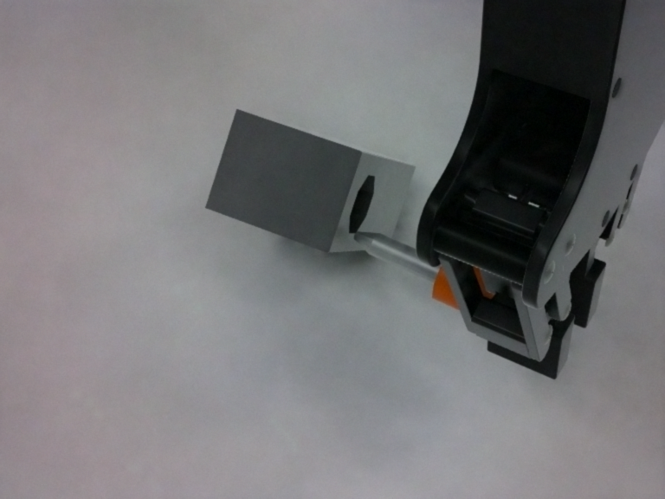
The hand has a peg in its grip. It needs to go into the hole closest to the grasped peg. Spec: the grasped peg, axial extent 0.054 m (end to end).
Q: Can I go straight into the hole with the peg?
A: Not yet. Tilt the peg's rear end 4° toward the top of the picture and 3° away from the viewer, pivoting on its leading end. Move the peg 8.2 mm toward the top of the picture and 4.5 mm away from the viewer. Then guide it straight in.
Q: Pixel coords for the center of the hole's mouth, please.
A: [362, 204]
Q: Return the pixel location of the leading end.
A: [355, 234]
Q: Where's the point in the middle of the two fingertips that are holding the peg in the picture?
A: [542, 329]
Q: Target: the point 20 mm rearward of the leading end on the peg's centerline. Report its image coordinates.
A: [422, 264]
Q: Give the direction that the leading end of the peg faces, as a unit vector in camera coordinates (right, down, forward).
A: [-0.86, -0.39, 0.32]
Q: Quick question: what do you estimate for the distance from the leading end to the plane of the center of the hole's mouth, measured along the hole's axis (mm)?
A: 2.2 mm
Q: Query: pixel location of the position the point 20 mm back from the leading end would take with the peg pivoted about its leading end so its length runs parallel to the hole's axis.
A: [425, 260]
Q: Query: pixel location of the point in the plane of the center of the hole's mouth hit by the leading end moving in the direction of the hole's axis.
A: [347, 232]
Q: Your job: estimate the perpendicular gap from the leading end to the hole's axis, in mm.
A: 9.3 mm
